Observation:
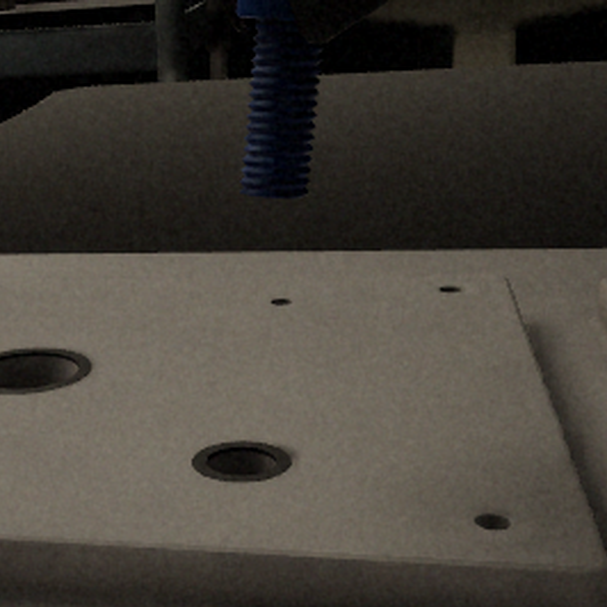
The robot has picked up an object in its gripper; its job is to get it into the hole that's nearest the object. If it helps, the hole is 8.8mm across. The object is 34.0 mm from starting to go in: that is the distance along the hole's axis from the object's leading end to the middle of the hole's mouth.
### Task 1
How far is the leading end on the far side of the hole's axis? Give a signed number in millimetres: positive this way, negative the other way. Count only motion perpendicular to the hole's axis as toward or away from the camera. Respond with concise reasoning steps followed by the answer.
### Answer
Leading end at (273, 194), hole at (241, 460)
Gap along the axis ≈ 34.0 mm
Pushed straight in, it lands at (278, 454)
Its miss has a component of 6.4 px away from the camera
Scale that way ≈ 3.24 px/mm
Offset = 6.4 / 3.24 = 2.0 mm
=> 2.0

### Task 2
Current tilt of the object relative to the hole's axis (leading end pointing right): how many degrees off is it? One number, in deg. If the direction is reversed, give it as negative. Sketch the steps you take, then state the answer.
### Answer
Leading end at (273, 194)
20 mm back along its center line: (290, 21)
If it were straight, that would be at (270, 22)
The difference has a component of 21.3 px right
At about 8.88 px/mm, that's 21.3 / 8.88 = 2.4 mm
Its tail end leans asin(2.4 / 20) = 7° that way, so its leading end points left
=> -7
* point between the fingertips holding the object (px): (314, 13)
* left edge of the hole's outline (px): (206, 461)
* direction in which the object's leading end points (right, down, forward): [-0.05, 0.97, 0.25]
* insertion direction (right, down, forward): [0.08, 0.95, 0.30]
